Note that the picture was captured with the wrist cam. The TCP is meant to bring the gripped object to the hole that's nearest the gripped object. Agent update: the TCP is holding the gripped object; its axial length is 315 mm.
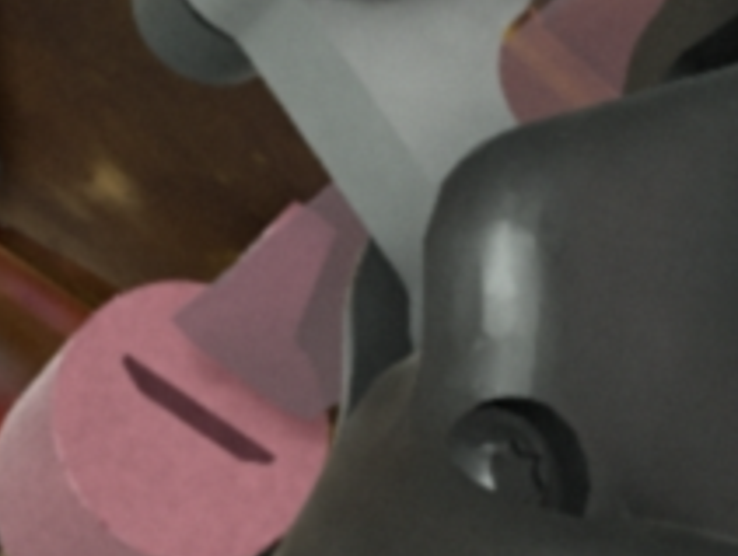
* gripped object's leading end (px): (238, 371)
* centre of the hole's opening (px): (196, 415)
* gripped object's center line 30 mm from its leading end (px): (308, 321)
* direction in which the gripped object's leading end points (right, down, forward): [-0.54, 0.47, 0.70]
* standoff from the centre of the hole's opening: 21 mm
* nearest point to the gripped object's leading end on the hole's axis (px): (235, 379)
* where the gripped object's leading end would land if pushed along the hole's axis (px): (200, 408)
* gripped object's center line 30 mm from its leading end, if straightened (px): (300, 314)
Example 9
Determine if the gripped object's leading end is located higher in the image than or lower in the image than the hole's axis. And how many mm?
higher, 2 mm
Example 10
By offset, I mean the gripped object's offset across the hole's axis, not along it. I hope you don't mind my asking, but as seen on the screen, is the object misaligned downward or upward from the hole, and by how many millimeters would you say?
Upward, 2 mm
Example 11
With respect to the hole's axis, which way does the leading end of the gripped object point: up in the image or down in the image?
up
